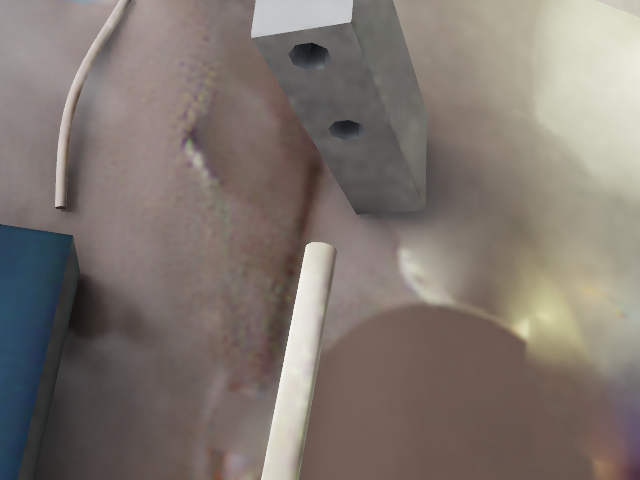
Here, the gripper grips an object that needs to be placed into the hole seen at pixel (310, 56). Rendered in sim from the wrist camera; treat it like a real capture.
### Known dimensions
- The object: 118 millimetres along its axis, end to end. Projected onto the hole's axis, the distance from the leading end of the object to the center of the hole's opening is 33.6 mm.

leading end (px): [322, 248]
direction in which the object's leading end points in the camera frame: [0.17, -0.91, 0.38]
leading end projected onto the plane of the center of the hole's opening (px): [334, 87]

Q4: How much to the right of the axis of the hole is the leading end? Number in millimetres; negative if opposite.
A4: 5

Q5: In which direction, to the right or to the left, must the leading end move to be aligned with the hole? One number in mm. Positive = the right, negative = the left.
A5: -5

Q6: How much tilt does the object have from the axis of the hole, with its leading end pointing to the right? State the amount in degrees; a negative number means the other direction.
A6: 5.3

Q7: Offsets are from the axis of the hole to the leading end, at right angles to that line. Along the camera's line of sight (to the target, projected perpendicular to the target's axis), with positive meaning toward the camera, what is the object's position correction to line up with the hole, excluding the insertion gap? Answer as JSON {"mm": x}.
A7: {"mm": 8}

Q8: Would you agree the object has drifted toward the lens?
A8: No

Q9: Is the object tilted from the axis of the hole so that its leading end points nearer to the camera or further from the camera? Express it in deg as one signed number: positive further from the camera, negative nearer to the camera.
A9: -1.2
